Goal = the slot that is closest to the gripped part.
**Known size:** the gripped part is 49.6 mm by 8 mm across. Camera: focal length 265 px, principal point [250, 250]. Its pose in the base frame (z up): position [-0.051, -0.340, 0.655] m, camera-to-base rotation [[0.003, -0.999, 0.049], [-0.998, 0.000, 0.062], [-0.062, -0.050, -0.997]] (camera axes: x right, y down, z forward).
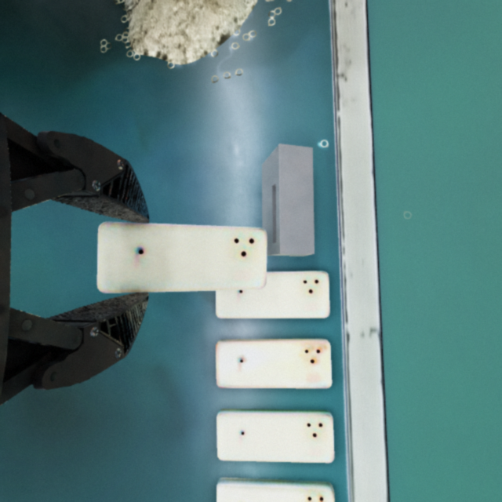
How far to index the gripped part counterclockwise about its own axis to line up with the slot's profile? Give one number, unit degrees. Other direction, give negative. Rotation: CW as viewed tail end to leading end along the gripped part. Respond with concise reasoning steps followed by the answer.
Across its leading end, its midline runs from [265, 286] to [266, 230]
Matched to the slot, that would run from [265, 286] to [265, 230]
So it's rolled about 2° clockwise
So: 2
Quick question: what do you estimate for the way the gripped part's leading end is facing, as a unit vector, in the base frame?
[0.00, -0.95, -0.32]
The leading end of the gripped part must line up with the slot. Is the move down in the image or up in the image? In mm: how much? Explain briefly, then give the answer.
Leading end at [265, 258], slot at [274, 213]
Gap along the axis ≈ 10.6 mm
Pushed straight in, it lands at [278, 258]
Its miss has a component of 44.8 px down in the image
Scale that way ≈ 1.19 px/mm
Offset = 44.8 / 1.19 = 37.6 mm
So: 37.6 mm up
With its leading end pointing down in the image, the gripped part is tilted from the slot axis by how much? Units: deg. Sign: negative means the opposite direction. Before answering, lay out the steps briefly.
Leading end at [265, 258]
50 mm back along its center line: [203, 258]
If it were straight, that would be at [203, 258]
The difference has a component of 0.7 px up in the image
At about 1.3 px/mm, that's 0.7 / 1.3 = 0.5 mm
Its tail end leans asin(0.5 / 50) = 1° that way, so its leading end points down in the image
So: 1
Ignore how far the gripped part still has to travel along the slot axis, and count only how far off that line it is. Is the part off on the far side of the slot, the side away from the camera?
No
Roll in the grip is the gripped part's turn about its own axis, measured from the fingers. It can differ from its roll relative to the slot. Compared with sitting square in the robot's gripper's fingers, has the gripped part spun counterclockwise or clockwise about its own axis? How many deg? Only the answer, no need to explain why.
1° clockwise
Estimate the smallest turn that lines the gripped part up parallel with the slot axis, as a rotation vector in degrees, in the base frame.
[0, 0, 1]
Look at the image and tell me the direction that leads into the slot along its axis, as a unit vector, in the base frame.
[0.01, -0.95, -0.32]
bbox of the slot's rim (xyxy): [272, 183, 276, 243]
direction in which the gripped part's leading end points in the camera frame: [0.97, 0.02, 0.26]
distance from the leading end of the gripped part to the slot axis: 39.6 mm
